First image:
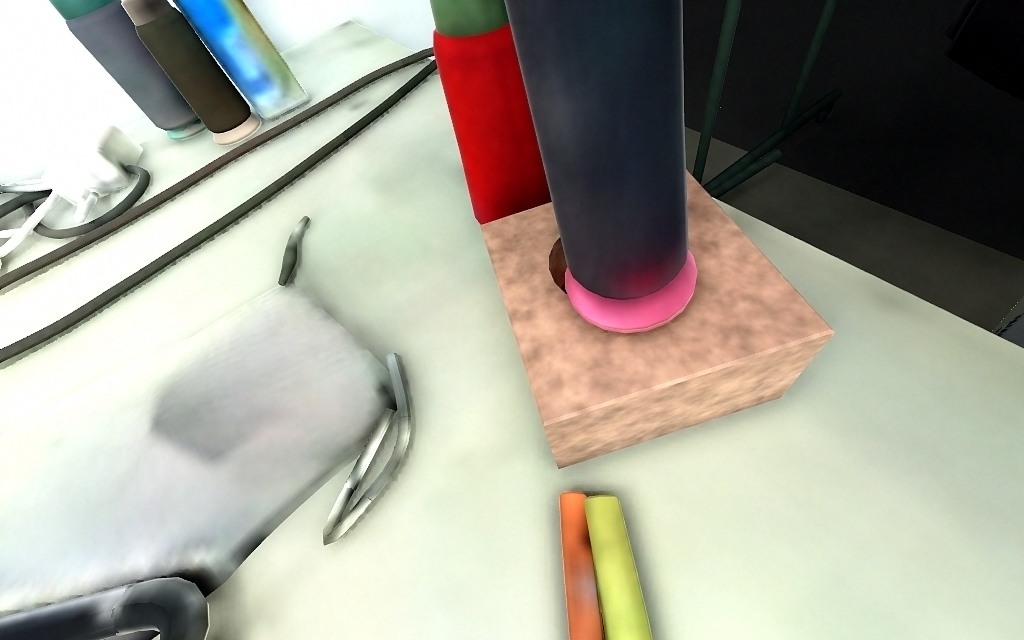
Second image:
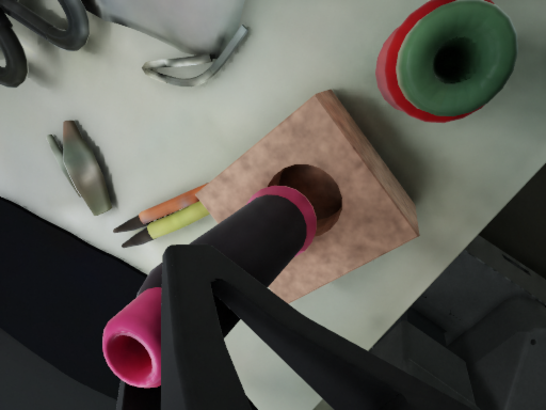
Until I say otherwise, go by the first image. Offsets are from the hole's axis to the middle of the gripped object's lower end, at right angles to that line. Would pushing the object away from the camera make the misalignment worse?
No

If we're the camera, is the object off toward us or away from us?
toward us

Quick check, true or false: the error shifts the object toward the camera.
True

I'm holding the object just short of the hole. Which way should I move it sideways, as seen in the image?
Left.

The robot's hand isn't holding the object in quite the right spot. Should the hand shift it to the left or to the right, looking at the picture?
It should shift it to the left.

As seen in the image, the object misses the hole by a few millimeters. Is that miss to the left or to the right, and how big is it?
To the right, 7.3 mm

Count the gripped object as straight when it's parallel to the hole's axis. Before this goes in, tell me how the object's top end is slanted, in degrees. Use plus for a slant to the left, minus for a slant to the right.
+6°
